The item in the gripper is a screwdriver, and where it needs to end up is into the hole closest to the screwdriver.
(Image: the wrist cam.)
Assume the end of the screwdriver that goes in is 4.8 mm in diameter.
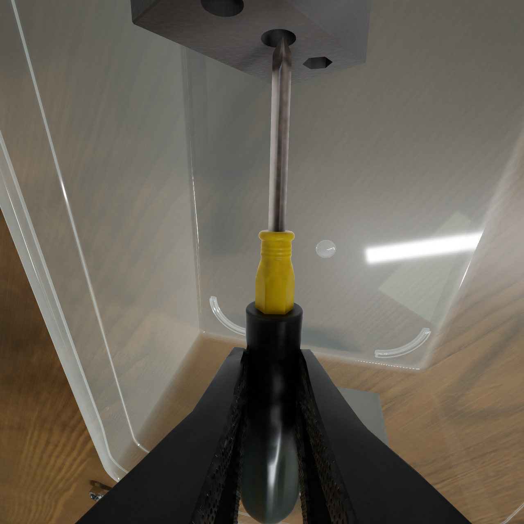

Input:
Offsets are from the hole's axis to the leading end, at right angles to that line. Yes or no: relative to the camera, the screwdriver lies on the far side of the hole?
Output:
No
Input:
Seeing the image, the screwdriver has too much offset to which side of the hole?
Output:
The right
